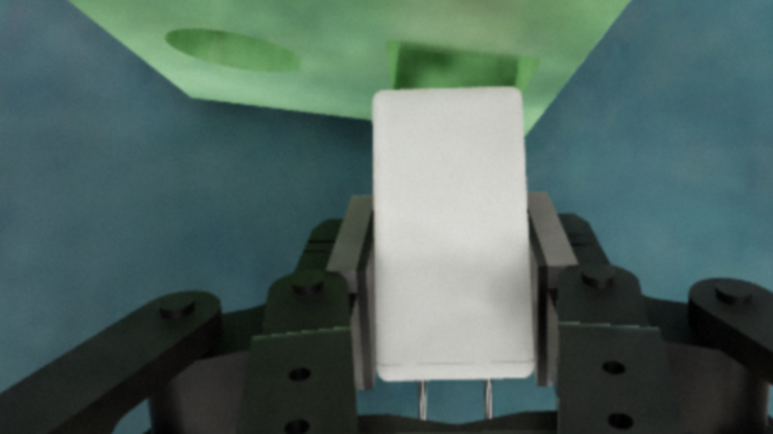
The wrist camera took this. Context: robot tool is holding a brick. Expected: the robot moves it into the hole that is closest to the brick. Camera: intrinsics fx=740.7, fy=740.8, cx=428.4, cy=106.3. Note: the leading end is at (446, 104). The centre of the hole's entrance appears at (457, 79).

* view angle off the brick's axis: 81 deg
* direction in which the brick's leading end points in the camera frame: [-0.03, -0.99, 0.15]
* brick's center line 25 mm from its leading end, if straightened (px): (431, 226)
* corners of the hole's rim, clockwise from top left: (385, 38), (542, 58), (511, 111), (393, 96)
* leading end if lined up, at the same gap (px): (453, 107)
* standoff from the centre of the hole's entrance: 6.0 mm
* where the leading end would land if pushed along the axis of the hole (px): (449, 76)
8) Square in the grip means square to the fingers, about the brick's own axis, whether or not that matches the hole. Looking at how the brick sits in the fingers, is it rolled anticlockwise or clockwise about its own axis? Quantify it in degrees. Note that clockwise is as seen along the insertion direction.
0 deg
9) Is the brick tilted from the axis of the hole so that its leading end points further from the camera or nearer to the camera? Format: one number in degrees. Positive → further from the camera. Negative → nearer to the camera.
-4
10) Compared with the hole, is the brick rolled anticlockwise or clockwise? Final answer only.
anticlockwise
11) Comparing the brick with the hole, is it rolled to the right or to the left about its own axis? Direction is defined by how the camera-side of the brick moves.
left
